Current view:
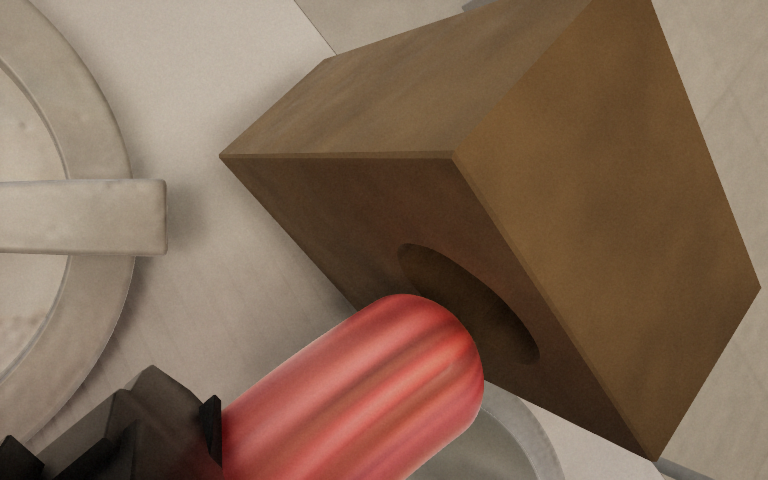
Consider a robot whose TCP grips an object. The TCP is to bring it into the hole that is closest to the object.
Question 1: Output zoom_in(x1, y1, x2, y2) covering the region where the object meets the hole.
zoom_in(340, 150, 670, 480)
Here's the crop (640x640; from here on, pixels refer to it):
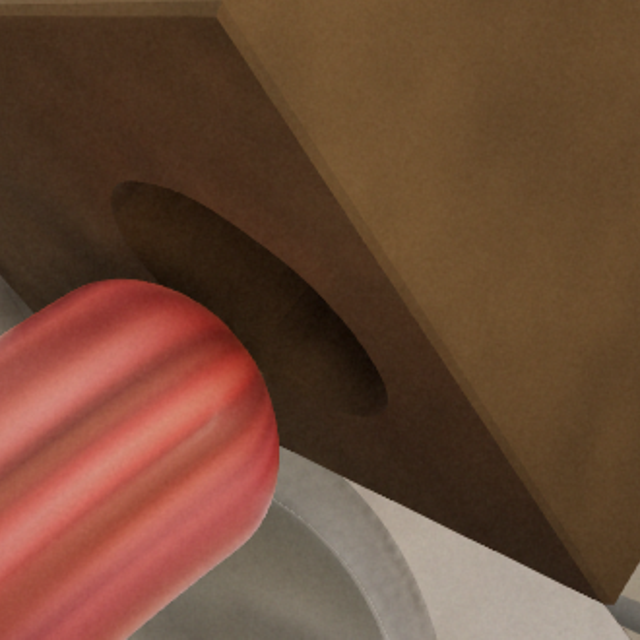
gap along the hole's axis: 3 mm

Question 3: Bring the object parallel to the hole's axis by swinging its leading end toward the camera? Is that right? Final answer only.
yes

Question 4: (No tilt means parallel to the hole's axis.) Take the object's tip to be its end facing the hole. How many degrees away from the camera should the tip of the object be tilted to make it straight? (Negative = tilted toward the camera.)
-3°
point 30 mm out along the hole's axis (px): (23, 570)
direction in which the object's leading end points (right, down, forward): [0.69, -0.65, 0.33]
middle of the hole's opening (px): (241, 301)
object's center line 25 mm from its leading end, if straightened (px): (37, 550)
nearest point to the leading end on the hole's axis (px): (221, 326)
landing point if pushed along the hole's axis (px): (236, 304)

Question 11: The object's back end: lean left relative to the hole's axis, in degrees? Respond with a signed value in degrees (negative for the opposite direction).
+4
